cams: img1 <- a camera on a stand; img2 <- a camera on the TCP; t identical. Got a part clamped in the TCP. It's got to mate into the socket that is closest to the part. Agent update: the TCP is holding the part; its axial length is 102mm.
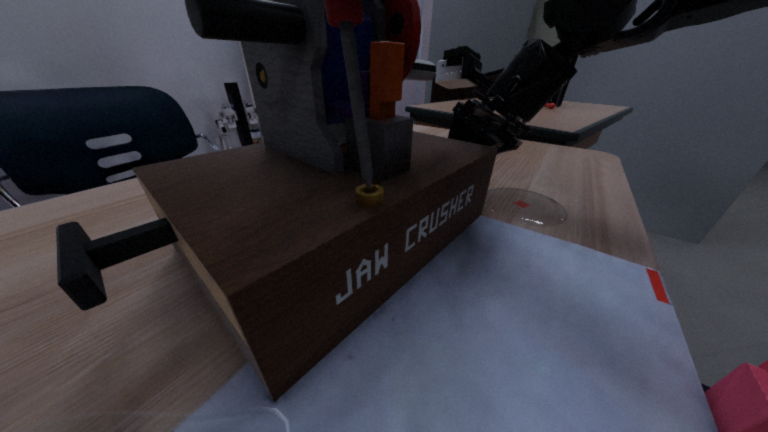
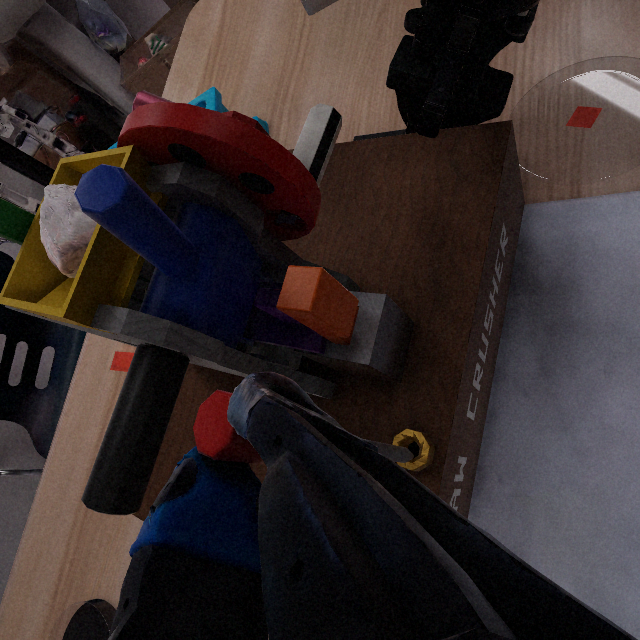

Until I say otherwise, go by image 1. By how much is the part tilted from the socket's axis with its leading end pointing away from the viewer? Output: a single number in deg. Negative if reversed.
-6

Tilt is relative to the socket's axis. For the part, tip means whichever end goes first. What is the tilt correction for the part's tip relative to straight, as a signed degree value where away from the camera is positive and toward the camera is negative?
+6°

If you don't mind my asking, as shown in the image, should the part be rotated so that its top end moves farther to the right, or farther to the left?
Its top end should move 7° farther to the right.

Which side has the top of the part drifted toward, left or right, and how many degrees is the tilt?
Left, 7°

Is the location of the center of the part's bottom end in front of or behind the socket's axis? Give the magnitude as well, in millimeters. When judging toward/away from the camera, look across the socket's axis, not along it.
3.2 mm in front

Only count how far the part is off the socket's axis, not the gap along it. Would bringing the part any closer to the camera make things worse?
Yes

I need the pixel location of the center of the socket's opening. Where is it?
(369,189)

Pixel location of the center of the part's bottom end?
(369,187)

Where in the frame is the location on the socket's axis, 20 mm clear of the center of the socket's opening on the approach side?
(368,154)

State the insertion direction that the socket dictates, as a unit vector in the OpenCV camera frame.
[-0.01, 0.86, 0.52]

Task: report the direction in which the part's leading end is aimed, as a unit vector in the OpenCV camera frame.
[0.11, 0.90, 0.43]

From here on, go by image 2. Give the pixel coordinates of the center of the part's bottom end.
(411,456)

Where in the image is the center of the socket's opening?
(409,449)

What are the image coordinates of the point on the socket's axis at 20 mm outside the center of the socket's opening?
(393,446)

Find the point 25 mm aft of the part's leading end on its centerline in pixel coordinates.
(380,451)

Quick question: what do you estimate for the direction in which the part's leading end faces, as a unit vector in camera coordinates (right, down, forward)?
[0.61, 0.31, 0.73]

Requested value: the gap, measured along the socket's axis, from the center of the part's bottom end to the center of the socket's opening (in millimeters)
2.6

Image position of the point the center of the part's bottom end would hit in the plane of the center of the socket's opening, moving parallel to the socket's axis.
(413,456)

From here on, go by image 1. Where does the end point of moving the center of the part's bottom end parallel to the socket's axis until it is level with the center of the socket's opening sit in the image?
(369,191)
